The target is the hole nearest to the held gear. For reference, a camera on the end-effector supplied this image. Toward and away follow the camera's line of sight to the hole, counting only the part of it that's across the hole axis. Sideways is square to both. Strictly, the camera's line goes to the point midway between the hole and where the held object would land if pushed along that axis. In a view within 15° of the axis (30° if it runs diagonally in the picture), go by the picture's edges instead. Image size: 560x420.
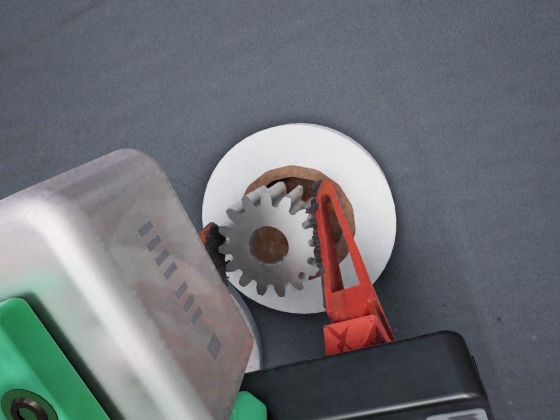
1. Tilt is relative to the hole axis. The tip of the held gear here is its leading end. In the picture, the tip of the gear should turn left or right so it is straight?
left
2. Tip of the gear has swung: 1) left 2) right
2
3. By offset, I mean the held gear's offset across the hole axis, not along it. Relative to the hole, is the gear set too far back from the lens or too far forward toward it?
Too far forward toward the lens, 3 mm.
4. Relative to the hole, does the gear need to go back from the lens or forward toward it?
Back from the lens, 3 mm.
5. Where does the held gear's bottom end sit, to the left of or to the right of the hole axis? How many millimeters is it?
left, 3 mm
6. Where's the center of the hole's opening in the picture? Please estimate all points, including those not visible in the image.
[294, 225]
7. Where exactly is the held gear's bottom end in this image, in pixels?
[283, 229]
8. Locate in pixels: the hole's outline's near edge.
[319, 184]
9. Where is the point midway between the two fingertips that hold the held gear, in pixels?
[270, 220]
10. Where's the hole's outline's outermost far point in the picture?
[271, 263]
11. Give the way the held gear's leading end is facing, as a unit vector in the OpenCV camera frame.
[0.23, -0.22, 0.95]
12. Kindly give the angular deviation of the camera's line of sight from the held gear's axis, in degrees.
20°
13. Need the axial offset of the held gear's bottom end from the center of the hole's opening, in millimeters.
21 mm
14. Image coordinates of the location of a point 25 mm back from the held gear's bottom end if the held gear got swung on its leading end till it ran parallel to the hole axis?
[270, 248]
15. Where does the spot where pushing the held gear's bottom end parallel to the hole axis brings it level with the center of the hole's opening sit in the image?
[291, 216]
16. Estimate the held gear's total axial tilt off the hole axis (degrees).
3°
